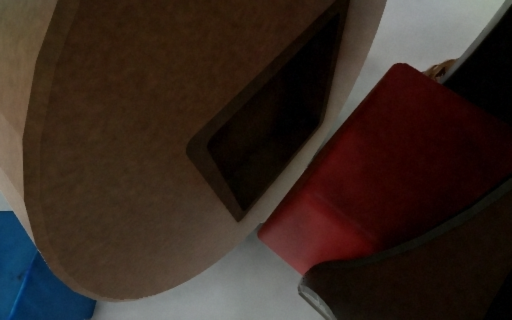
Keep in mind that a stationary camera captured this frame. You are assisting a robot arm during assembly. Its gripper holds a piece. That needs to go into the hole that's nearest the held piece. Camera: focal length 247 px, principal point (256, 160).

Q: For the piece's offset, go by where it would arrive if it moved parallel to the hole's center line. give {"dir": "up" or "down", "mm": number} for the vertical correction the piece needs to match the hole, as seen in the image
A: {"dir": "up", "mm": 2}
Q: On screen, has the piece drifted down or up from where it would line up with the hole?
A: Down
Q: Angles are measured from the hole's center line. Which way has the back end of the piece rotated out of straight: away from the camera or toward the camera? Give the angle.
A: Away from the camera, 12.5°
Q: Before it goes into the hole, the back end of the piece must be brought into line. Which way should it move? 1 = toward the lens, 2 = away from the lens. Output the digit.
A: 1
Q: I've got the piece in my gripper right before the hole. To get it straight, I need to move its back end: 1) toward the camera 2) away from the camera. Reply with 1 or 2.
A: 1
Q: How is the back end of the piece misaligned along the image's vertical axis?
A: Tilted down
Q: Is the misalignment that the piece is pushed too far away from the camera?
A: No
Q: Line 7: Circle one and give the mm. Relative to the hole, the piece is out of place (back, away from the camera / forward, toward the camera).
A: Forward, toward the camera, 2 mm
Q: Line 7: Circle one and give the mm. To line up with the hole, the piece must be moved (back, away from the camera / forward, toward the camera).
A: Back, away from the camera, 2 mm
